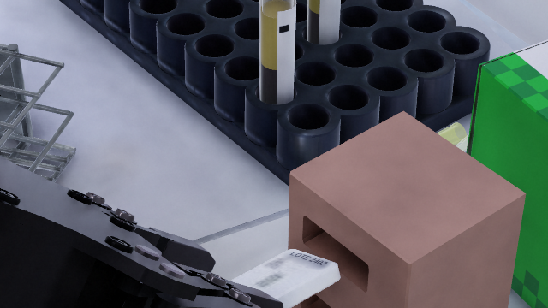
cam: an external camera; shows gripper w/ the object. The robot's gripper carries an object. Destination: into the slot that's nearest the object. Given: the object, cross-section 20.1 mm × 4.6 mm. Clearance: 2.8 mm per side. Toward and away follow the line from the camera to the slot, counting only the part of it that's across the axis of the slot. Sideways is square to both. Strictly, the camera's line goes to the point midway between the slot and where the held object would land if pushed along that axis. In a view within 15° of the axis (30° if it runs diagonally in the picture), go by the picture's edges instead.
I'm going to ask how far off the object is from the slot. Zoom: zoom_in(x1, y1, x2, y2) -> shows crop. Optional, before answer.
zoom_in(230, 128, 410, 308)
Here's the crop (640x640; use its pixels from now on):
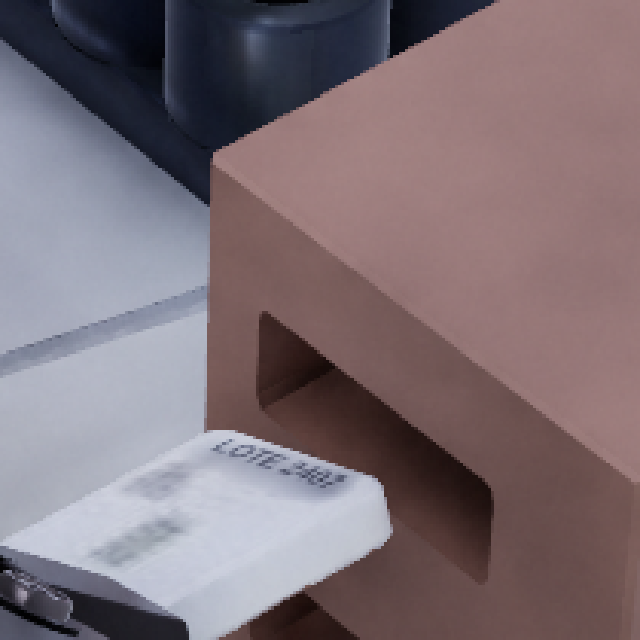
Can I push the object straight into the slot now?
No. Roll the object 22° clockwise, as seen from its rear end. Then push it straight in.
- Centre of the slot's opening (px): (371, 446)
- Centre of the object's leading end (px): (308, 478)
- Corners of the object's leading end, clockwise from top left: (217, 421), (391, 479), (403, 536), (229, 476)
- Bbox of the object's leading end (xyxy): [217, 421, 403, 536]
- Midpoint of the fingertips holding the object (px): (1, 633)
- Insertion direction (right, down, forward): [0.76, -0.40, 0.51]
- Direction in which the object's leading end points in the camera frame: [0.76, -0.37, 0.53]
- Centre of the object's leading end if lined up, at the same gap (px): (312, 480)
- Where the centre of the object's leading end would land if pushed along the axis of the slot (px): (368, 443)
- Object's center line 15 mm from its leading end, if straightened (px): (152, 569)
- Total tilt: 2°
